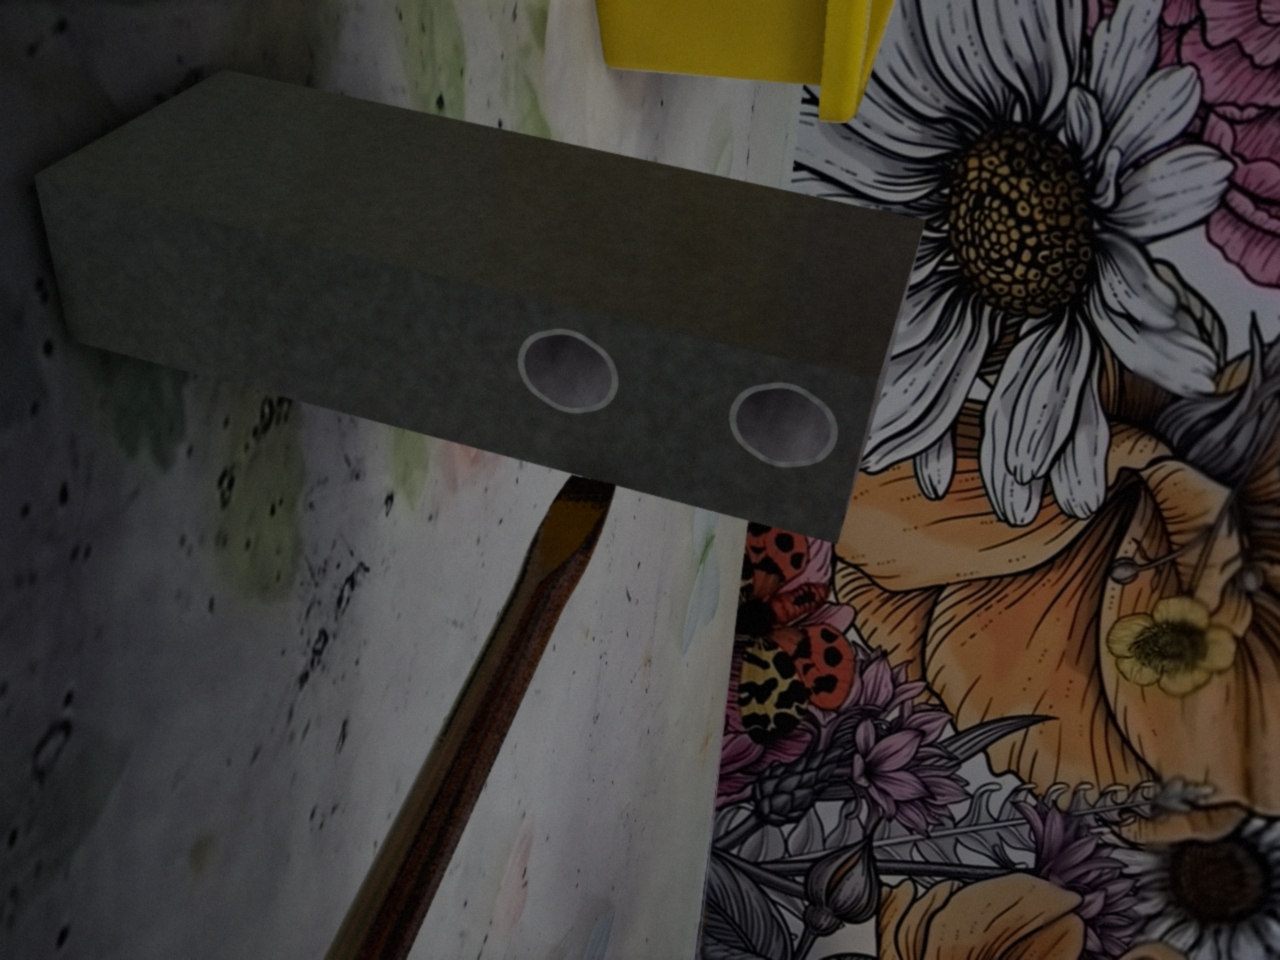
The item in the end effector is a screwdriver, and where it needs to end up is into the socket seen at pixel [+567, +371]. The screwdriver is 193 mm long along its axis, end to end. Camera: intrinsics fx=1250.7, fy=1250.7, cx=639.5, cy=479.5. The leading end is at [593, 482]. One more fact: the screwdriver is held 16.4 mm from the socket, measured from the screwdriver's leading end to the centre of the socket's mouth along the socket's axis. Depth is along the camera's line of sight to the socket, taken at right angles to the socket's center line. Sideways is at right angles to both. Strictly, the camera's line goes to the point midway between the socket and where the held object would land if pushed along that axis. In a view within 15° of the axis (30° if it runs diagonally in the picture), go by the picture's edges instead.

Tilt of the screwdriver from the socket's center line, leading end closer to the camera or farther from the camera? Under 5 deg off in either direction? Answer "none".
none

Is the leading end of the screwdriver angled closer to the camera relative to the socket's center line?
No

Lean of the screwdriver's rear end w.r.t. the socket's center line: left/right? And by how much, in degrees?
Right, 2 deg

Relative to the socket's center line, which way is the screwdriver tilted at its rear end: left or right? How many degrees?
Right, 2 deg

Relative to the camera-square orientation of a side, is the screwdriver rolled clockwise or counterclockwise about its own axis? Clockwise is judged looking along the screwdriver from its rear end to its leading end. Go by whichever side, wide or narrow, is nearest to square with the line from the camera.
Counterclockwise

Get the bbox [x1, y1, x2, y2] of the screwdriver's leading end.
[569, 472, 617, 491]

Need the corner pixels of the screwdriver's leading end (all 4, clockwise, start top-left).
[569, 472], [617, 483], [616, 491], [569, 481]

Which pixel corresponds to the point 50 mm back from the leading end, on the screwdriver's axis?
[419, 844]

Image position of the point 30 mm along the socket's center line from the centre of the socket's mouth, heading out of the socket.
[464, 521]

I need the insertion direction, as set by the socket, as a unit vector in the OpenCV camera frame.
[0.30, -0.56, 0.77]

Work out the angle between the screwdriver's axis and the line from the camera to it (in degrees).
37 deg

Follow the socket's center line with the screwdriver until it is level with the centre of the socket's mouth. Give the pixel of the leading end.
[638, 403]
